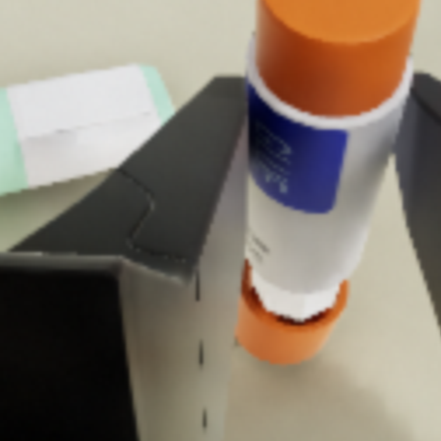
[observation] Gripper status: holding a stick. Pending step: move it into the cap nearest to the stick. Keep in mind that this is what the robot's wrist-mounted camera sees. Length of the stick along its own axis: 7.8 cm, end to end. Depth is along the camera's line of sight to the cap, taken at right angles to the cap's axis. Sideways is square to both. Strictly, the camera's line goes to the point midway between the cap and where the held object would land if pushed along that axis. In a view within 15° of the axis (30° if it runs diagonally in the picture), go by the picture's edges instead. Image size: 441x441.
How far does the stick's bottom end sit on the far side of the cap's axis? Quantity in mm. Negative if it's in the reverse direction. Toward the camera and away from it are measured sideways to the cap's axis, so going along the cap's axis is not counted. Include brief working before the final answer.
Lower end at [297, 278], cap at [294, 283]
Gap along the axis ≈ 5.7 mm
Pushed straight in, it lands at [292, 291]
Its miss has a component of 8.7 px to the near side
Scale that way ≈ 4.53 px/mm
Offset = 8.7 / 4.53 = 1.9 mm
Final answer: -1.9
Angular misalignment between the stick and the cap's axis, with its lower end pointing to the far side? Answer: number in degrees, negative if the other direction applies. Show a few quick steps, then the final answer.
If it were straight, the stick would be seen about 28° from end-on
It's seen about 24° from end-on
Its upper end leans 28 - 24 = 4° to the near side, so its lower end points to the far side
Final answer: 4
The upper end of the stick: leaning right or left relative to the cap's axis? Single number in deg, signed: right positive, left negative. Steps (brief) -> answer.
Lower end at [297, 278]
50 mm back along its center line: [320, 127]
If it were straight, that would be at [357, 118]
The difference has a component of 31.9 px left
At about 7.3 px/mm, that's 31.9 / 7.3 = 4.4 mm
Its upper end leans asin(4.4 / 50) = 5° that way, so its lower end points right
Final answer: -5
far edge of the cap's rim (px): [309, 245]
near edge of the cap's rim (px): [279, 322]
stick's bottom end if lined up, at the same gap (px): [299, 270]
